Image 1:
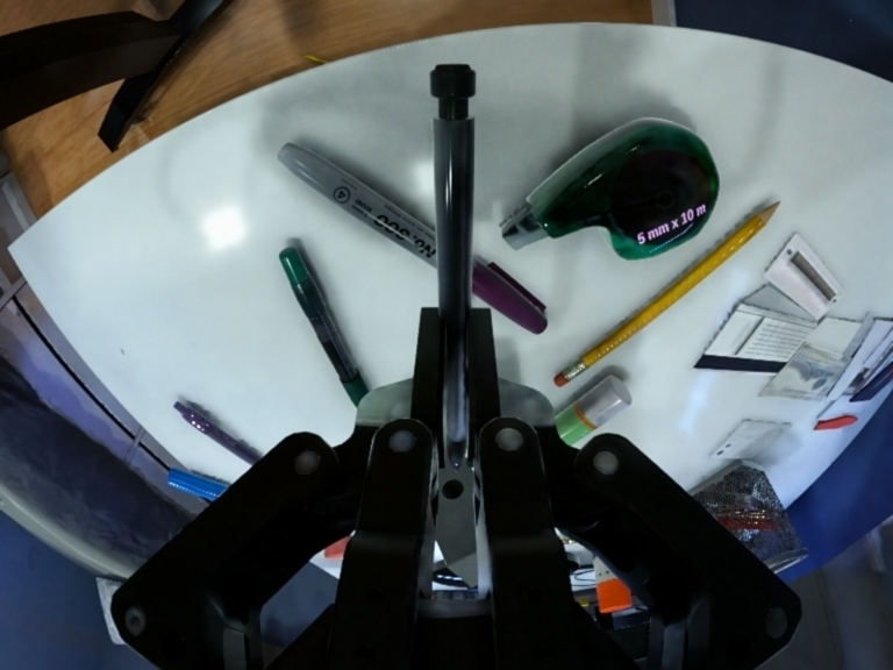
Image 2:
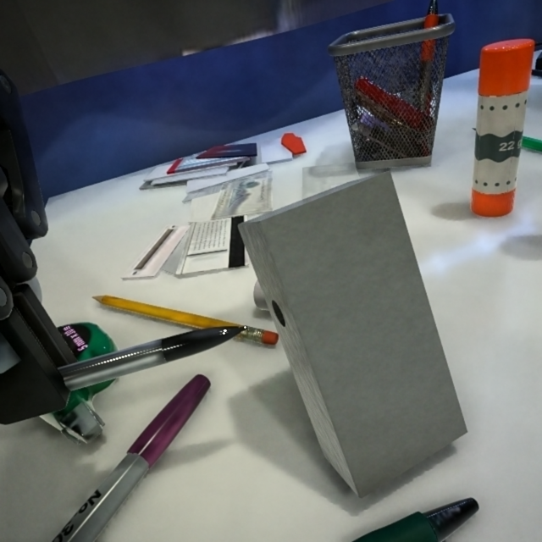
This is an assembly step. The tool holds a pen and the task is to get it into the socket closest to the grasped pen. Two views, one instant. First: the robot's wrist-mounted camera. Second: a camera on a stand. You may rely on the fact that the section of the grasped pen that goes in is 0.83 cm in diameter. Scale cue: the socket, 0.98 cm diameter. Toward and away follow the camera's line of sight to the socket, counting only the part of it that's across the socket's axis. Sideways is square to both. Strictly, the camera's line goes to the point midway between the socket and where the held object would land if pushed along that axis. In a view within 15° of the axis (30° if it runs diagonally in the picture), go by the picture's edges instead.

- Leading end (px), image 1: [456, 470]
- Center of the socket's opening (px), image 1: [452, 489]
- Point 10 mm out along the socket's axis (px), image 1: [446, 479]
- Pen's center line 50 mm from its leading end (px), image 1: [456, 394]
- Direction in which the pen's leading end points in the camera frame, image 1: [0.02, 0.75, 0.67]
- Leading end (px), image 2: [247, 327]
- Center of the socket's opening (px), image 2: [278, 313]
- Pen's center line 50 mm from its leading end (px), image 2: [103, 367]
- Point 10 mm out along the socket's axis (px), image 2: [251, 325]
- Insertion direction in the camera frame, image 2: [0.89, -0.38, 0.25]
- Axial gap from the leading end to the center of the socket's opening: 1.05 cm
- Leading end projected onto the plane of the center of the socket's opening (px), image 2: [275, 314]
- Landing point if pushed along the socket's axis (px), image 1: [462, 481]

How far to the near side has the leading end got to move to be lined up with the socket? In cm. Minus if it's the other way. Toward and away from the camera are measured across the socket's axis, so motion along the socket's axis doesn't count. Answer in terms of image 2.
0.57

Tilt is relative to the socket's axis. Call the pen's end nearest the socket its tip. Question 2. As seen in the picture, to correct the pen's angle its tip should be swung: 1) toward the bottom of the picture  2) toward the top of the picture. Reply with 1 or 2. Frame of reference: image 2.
2

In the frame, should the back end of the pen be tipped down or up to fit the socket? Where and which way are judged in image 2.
down

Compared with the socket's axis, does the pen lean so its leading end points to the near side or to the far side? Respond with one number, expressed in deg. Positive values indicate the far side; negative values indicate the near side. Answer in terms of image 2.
-11

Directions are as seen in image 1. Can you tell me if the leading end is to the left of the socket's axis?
No

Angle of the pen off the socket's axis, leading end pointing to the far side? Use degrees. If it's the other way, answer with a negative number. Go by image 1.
6

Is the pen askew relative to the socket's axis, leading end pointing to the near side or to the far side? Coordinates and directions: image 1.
Far side
